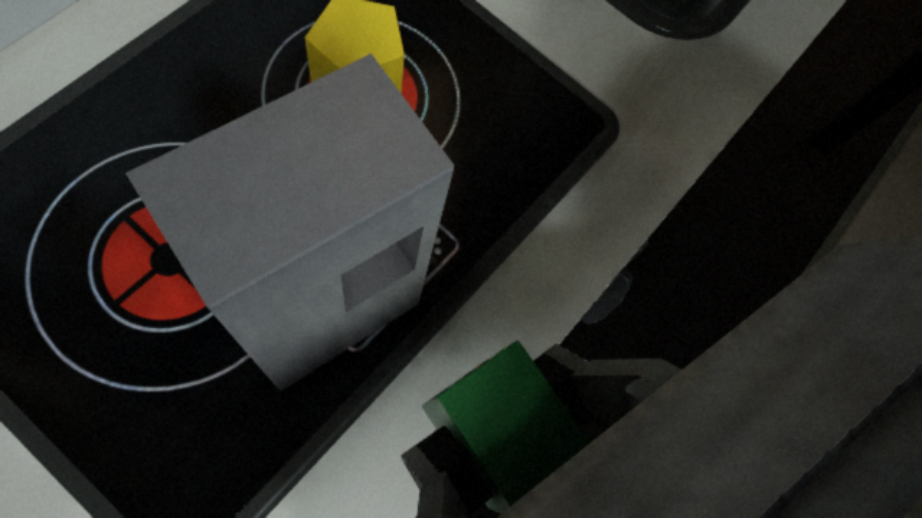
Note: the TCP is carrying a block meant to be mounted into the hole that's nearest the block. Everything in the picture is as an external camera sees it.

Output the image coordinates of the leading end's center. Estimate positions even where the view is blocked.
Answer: (465, 375)
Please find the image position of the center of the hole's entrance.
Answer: (381, 272)
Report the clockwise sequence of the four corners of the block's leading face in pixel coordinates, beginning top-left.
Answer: (420, 406), (488, 358), (518, 338), (436, 396)
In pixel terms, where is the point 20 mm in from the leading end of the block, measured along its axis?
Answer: (506, 434)
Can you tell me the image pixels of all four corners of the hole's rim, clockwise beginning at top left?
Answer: (340, 275), (423, 225), (414, 269), (345, 312)
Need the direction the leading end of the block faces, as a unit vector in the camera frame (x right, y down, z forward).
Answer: [-0.57, -0.81, 0.14]
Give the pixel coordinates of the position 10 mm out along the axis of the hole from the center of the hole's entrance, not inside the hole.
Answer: (400, 298)
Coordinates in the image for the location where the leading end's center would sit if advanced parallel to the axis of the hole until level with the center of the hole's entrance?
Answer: (388, 263)
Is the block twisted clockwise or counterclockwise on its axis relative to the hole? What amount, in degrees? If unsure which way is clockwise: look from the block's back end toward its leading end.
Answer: 0 degrees
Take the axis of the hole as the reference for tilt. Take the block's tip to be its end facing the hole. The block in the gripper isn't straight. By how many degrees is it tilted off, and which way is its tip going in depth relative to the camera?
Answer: 4°, tip toward the camera
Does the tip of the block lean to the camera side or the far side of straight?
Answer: It leans to the camera side, by 4°.
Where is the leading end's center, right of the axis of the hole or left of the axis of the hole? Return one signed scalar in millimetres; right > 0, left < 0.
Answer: +3.2
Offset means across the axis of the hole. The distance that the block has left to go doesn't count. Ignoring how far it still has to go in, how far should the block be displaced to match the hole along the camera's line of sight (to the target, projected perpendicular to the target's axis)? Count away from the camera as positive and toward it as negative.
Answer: +4.2 mm
